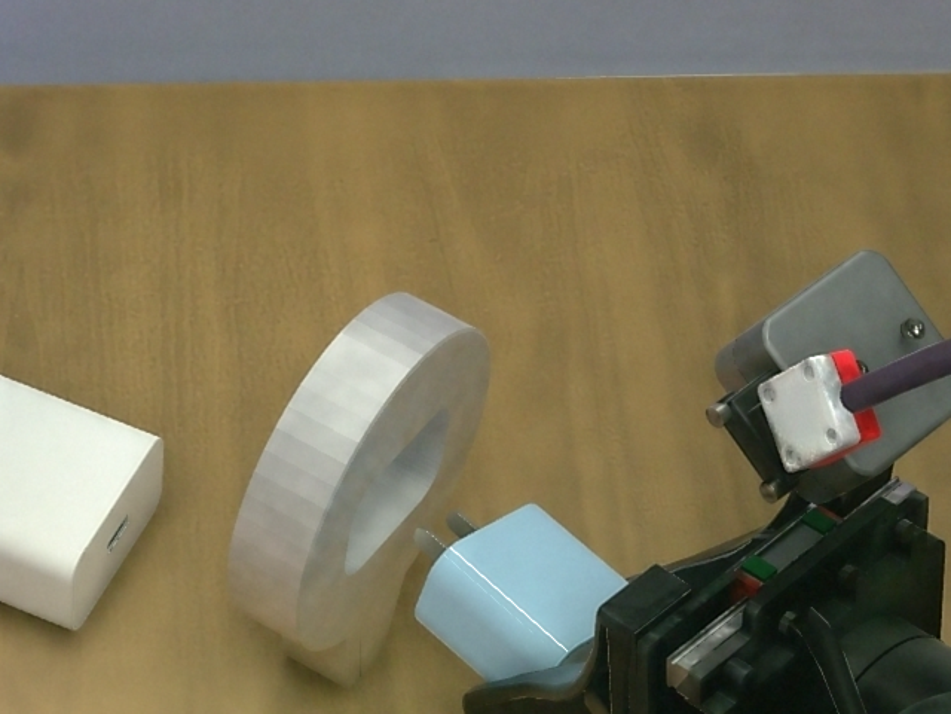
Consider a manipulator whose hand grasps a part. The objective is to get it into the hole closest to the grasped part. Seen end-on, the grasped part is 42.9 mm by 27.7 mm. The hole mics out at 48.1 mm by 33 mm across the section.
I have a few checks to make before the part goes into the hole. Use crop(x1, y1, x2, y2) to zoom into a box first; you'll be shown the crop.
crop(260, 214, 760, 714)
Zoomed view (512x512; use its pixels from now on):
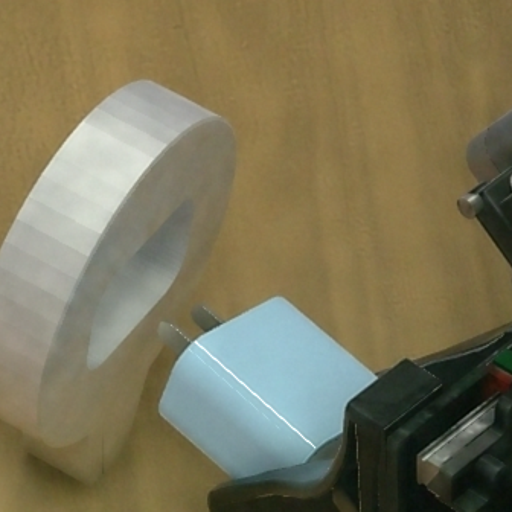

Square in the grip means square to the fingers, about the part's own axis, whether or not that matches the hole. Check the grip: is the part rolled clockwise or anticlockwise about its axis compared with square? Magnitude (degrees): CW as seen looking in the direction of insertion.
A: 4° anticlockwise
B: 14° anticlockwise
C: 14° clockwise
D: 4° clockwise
C

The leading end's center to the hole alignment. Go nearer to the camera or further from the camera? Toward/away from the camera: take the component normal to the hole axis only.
Nearer

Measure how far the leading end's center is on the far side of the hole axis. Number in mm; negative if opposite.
7

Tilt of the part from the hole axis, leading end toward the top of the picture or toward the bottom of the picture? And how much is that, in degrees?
12° up

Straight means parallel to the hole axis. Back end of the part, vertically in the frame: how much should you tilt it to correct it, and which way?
12°, up

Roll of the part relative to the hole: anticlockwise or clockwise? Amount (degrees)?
10° clockwise

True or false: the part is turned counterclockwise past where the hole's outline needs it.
False

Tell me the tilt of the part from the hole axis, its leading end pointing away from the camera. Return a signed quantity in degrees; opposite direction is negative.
6
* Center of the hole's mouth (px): [141, 284]
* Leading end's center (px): [176, 316]
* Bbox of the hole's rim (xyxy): [86, 199, 194, 369]
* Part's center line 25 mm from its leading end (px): [247, 377]
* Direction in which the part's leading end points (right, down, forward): [-0.71, -0.59, 0.40]
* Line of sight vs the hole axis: 73°
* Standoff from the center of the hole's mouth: 10 mm
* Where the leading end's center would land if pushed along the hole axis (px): [142, 298]
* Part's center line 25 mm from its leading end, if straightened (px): [261, 362]
